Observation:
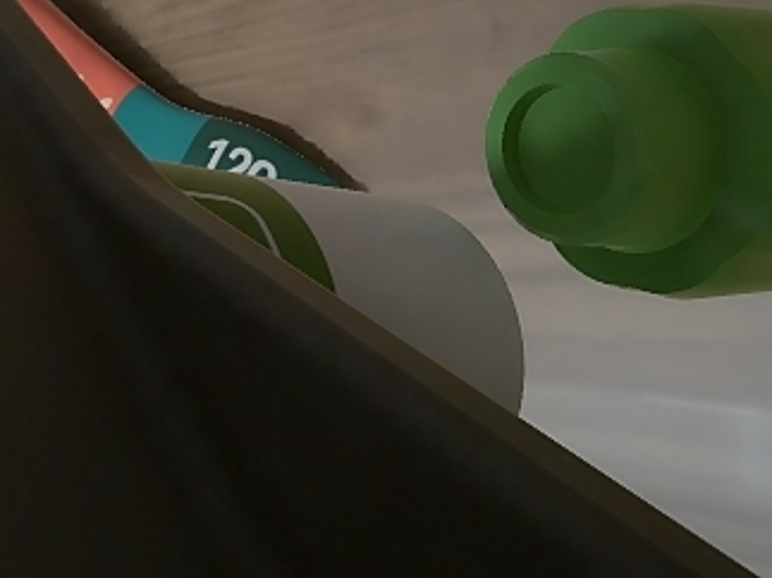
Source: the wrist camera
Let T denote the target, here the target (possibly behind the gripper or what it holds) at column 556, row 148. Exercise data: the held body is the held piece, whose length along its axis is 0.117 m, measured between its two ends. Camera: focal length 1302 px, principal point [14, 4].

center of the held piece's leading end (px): [396, 352]
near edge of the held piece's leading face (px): [531, 355]
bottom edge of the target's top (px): [571, 248]
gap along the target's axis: 0.0051 m
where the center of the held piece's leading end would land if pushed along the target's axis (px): [458, 345]
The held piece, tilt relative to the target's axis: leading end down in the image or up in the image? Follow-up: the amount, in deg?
down, 7°
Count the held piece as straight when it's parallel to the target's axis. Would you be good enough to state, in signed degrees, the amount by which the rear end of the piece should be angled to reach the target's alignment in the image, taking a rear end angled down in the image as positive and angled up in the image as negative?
+7°
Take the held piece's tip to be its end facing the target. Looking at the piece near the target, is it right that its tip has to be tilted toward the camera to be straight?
Yes
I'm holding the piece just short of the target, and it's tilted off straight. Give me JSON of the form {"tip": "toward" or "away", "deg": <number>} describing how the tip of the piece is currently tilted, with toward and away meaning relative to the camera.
{"tip": "away", "deg": 4}
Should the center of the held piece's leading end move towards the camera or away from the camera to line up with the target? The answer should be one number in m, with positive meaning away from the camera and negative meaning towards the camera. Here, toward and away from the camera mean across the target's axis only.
-0.0085
